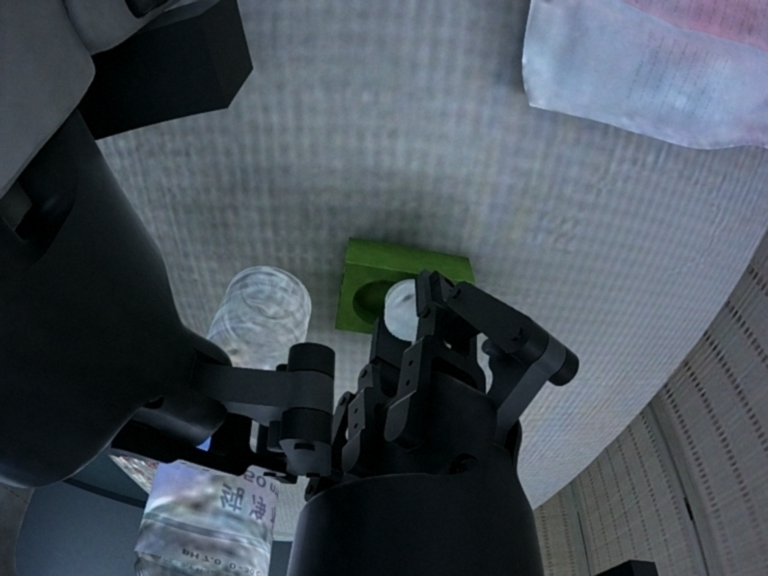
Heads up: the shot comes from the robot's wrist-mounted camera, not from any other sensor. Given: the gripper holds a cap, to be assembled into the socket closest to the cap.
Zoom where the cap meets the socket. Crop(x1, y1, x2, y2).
crop(320, 190, 510, 380)
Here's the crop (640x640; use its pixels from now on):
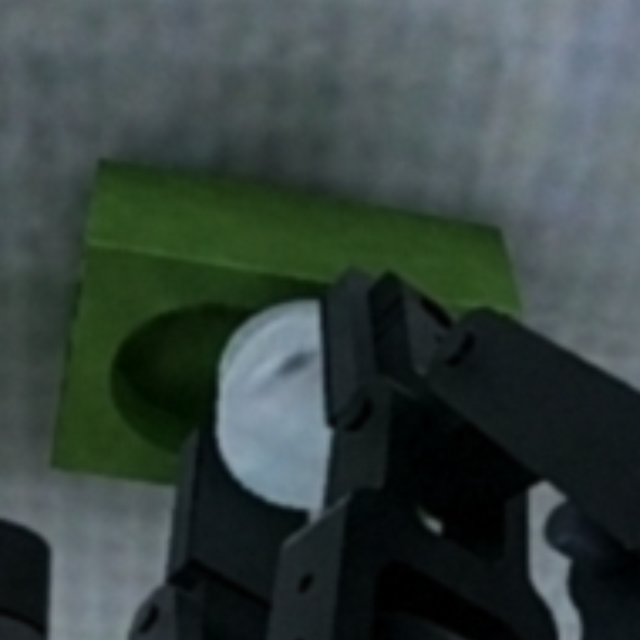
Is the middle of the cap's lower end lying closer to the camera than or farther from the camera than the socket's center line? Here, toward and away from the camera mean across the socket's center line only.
Closer
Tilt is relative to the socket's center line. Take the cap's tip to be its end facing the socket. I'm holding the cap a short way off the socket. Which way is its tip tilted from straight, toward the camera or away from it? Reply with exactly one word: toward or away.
away
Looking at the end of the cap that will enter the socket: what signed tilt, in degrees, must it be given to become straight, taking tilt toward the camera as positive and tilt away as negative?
9°
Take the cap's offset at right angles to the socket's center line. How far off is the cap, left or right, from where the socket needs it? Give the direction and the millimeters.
16 mm right
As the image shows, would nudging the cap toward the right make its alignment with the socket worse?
Yes
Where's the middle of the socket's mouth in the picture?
(215, 386)
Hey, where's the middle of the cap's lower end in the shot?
(312, 380)
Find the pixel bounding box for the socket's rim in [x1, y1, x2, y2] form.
[109, 304, 321, 460]
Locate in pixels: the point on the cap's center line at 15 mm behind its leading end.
(313, 433)
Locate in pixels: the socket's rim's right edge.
(322, 384)
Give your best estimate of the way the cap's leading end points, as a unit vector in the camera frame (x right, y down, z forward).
[0.04, -0.52, 0.85]
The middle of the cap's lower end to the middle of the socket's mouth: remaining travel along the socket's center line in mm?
3 mm
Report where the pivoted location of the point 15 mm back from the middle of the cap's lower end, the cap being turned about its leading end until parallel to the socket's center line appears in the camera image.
(316, 444)
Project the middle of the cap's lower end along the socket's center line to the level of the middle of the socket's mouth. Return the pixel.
(311, 367)
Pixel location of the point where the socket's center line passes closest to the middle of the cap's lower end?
(215, 399)
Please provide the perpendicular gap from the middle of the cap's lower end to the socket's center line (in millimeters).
17 mm
